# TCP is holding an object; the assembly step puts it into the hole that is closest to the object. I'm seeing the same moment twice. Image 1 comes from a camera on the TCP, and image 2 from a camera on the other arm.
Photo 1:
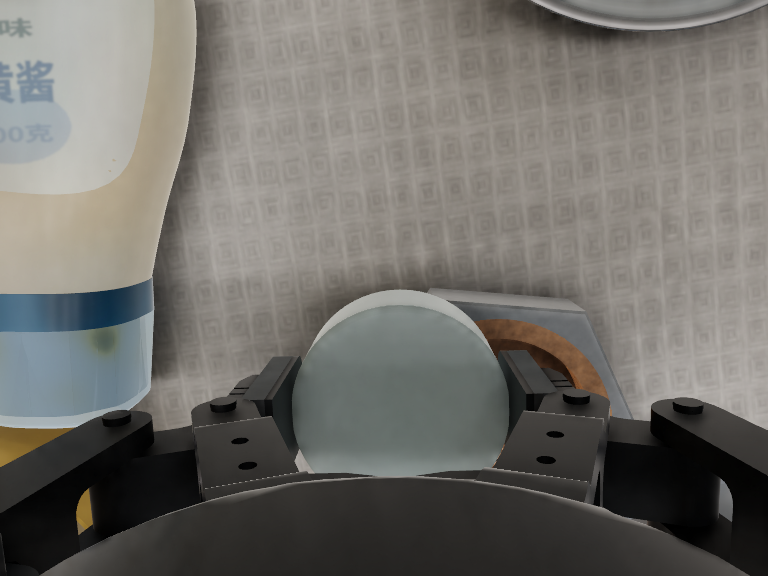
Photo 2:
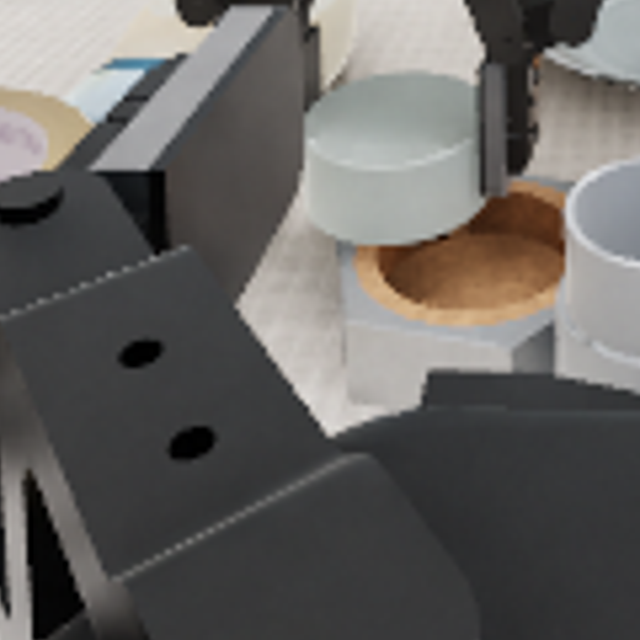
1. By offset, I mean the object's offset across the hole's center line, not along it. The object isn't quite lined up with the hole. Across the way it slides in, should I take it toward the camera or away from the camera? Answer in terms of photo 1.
away
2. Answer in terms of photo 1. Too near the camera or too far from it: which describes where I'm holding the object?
Too near the camera.
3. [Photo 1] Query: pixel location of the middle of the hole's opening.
(496, 431)
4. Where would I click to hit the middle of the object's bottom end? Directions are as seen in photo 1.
(400, 384)
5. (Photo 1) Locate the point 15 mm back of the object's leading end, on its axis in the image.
(400, 403)
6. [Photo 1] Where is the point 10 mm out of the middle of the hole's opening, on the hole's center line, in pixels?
(501, 446)
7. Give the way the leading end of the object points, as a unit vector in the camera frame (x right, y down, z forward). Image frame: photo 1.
[0.03, -0.17, 0.99]
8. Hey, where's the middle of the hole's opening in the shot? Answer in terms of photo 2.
(478, 245)
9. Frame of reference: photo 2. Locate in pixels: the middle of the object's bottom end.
(399, 189)
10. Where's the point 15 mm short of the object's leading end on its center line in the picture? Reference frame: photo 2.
(398, 138)
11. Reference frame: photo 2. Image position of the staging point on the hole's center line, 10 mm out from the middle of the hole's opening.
(477, 208)
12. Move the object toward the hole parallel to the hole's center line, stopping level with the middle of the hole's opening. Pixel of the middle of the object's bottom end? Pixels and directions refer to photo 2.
(400, 204)
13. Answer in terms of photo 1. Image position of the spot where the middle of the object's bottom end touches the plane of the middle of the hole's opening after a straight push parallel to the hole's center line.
(400, 379)
